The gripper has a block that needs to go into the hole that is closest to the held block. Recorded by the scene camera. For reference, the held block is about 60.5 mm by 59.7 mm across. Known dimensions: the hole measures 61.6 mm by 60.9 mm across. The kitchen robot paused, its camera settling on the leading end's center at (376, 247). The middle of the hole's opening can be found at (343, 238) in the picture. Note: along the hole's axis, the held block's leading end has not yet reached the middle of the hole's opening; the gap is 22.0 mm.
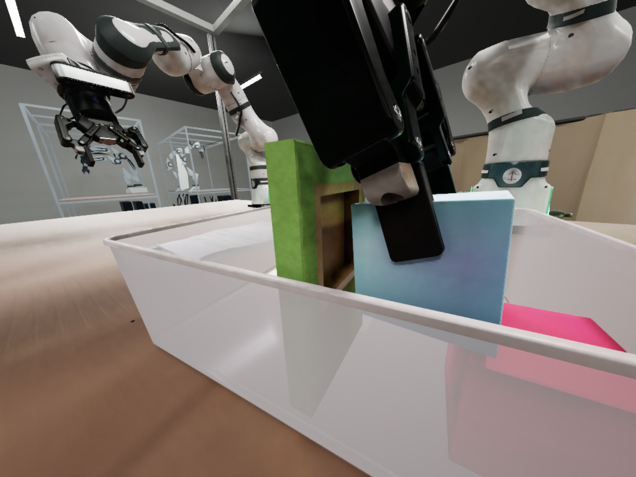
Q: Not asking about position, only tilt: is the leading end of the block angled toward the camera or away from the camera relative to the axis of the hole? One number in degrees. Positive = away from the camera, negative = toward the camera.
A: 10.6

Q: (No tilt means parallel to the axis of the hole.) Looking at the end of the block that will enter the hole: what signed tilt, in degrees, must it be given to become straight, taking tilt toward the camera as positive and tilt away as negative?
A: 10.6°

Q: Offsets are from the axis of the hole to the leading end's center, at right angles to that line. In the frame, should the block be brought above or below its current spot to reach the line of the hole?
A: Above
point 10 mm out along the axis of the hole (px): (357, 240)
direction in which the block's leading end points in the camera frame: [-0.77, -0.08, 0.63]
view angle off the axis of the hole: 68.1 degrees

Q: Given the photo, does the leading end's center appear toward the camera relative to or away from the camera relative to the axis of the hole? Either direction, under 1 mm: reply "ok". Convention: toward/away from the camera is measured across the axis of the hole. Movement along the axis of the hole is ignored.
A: away
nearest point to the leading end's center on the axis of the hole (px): (376, 242)
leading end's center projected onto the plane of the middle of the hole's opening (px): (344, 243)
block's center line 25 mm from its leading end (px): (419, 252)

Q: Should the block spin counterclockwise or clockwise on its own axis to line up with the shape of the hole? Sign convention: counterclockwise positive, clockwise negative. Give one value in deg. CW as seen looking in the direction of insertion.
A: 1.3
